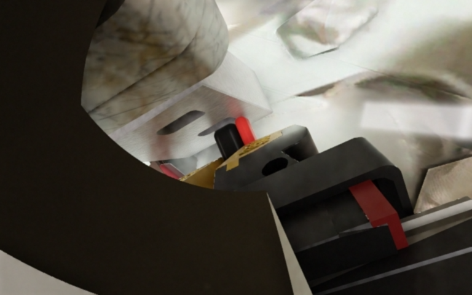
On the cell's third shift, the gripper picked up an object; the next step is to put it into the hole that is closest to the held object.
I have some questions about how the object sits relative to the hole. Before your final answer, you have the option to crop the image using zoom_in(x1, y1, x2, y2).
zoom_in(160, 60, 280, 180)
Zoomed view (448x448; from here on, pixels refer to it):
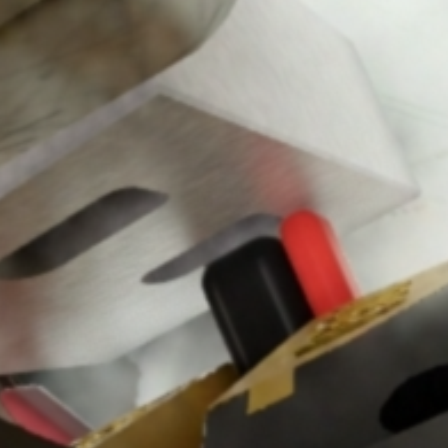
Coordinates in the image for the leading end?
(258, 237)
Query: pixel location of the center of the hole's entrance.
(209, 250)
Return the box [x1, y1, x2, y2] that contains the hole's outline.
[140, 213, 282, 284]
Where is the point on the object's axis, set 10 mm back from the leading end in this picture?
(286, 302)
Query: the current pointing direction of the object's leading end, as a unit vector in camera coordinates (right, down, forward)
[-0.39, -0.91, 0.16]
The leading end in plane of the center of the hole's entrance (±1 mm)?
yes
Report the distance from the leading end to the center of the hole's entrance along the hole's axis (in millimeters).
0.1
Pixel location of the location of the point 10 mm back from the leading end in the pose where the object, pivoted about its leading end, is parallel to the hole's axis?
(286, 302)
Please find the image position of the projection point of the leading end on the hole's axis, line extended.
(209, 251)
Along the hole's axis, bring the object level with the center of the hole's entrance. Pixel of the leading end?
(258, 236)
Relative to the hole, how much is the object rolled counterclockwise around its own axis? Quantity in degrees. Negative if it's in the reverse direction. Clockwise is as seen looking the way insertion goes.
-4
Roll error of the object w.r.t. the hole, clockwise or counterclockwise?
clockwise
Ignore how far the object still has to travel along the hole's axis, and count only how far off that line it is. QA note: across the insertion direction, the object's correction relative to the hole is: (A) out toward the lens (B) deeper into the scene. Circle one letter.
A
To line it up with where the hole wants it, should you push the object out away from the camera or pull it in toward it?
Pull in
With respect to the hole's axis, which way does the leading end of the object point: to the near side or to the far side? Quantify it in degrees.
1° to the far side
